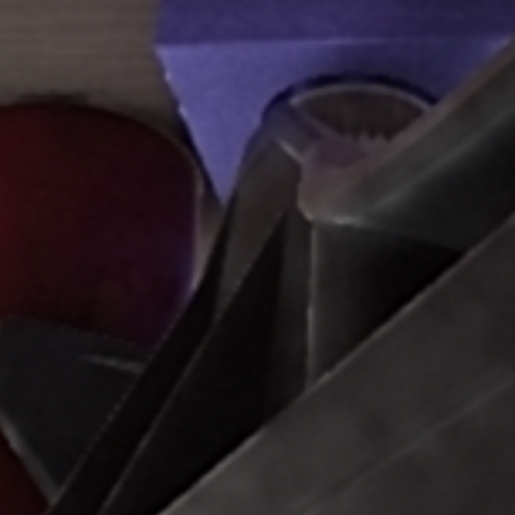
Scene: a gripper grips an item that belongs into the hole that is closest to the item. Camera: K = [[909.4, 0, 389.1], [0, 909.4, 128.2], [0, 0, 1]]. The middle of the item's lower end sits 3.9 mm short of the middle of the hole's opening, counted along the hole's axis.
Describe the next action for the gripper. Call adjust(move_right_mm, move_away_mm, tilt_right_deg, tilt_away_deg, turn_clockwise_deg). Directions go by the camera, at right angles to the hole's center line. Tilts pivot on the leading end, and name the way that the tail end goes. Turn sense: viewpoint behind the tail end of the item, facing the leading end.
adjust(0.0, 0.6, -1, 8, 0)
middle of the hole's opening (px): (355, 126)
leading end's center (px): (355, 145)
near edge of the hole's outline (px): (355, 72)
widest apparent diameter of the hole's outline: 187 px
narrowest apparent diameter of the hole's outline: 99 px
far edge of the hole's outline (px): (354, 171)
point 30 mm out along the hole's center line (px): (353, 298)
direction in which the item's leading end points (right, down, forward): [-0.04, -0.77, 0.64]
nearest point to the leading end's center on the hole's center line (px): (355, 147)
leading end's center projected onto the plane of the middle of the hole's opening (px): (355, 124)
